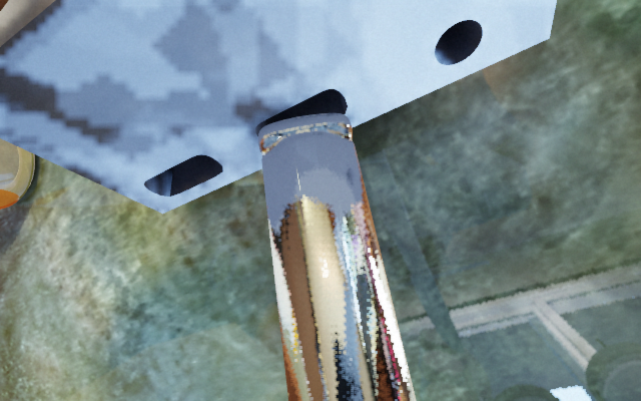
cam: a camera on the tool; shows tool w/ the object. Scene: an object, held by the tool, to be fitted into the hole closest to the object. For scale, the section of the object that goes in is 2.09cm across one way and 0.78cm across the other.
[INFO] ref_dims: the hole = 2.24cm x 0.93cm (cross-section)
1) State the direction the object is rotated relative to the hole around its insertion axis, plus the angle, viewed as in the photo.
clockwise, 21°
